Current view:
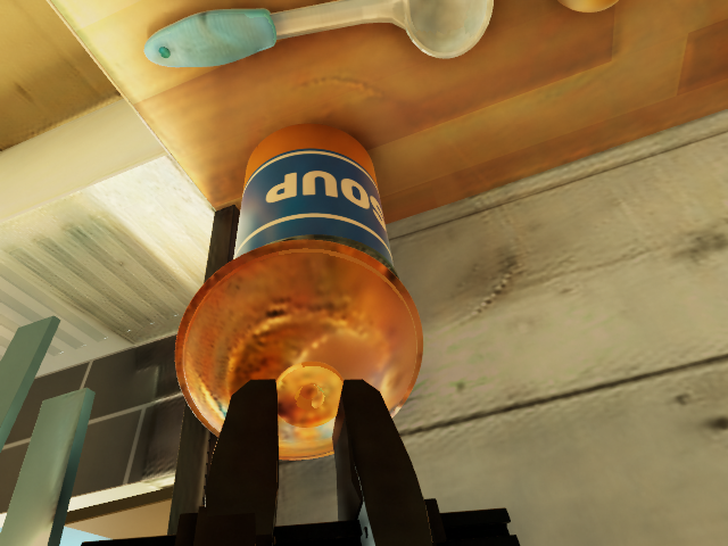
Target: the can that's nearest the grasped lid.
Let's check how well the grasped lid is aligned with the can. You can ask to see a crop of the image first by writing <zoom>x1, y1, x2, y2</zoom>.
<zoom>160, 110, 510, 460</zoom>
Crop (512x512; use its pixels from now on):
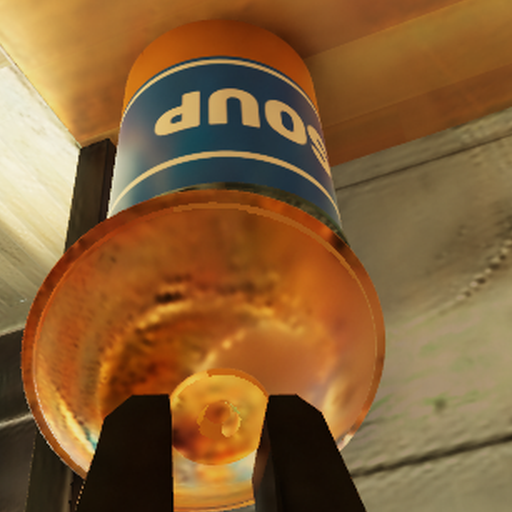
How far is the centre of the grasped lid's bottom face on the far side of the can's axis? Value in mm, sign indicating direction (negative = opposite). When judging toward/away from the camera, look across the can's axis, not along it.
-0.8
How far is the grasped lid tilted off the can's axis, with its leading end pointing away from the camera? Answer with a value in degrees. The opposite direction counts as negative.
28.1
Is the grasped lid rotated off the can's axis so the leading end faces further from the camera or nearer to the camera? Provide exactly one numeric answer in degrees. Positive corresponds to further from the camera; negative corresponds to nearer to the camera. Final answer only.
28.1
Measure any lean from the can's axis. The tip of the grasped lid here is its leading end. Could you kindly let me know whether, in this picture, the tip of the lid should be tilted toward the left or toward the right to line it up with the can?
The tip should be tilted toward the right.
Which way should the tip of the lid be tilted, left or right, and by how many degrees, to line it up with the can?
Right, 3.4 degrees
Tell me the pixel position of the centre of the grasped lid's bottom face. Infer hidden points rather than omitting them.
[212, 362]
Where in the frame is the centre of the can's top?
[227, 282]
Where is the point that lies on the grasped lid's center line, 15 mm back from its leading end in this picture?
[216, 397]
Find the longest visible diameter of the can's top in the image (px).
261
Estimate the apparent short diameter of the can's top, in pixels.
166
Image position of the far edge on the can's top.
[228, 354]
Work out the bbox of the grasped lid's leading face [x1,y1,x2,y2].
[22, 189, 384, 510]
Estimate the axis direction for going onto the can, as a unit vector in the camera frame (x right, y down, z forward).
[-0.10, -0.73, 0.68]
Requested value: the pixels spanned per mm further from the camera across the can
2.4
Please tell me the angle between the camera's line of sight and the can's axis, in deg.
50.5
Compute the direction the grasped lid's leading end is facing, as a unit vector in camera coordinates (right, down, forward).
[-0.18, -0.31, 0.93]
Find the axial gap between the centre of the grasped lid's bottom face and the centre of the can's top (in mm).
24.9
